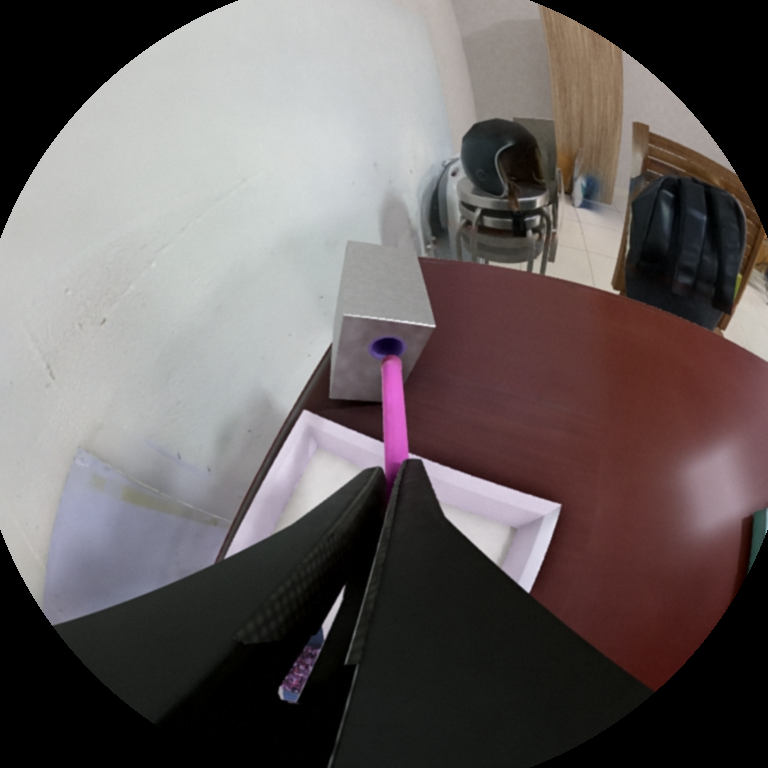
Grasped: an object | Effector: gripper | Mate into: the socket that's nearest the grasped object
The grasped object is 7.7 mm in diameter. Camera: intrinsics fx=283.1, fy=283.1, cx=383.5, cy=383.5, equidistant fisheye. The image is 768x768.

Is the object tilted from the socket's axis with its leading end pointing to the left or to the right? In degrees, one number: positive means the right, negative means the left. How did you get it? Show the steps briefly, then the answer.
Leading end at (390, 360)
30 mm back along its center line: (395, 429)
If it were straight, that would be at (397, 434)
The difference has a component of 2.2 px to the left
At about 3.15 px/mm, that's 2.2 / 3.15 = 0.7 mm
Its tail end leans asin(0.7 / 30) = 1° that way, so its leading end points to the right
Answer: 1

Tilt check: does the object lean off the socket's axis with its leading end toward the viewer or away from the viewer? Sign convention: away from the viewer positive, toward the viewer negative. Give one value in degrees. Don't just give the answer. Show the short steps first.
If it were straight, the object would be seen about 53° from end-on
It's seen about 45° from end-on
Its tail end leans 53 - 45 = 8° toward the viewer, so its leading end points away from the viewer
Answer: 8

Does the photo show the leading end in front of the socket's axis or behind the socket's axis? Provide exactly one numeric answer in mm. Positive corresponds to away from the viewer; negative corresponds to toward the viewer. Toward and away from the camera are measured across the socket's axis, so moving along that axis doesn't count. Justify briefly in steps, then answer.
Leading end at (390, 360), socket at (387, 348)
Gap along the axis ≈ 10.1 mm
Pushed straight in, it lands at (388, 340)
Its miss has a component of 8.0 px toward the viewer
Scale that way ≈ 1.58 px/mm
Offset = 8.0 / 1.58 = 5.1 mm
Answer: -5.1

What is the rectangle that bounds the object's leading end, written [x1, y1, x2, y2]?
[380, 353, 401, 367]

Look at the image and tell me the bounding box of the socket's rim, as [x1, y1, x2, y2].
[370, 337, 403, 358]

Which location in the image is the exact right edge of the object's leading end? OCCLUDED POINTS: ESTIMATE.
(401, 359)
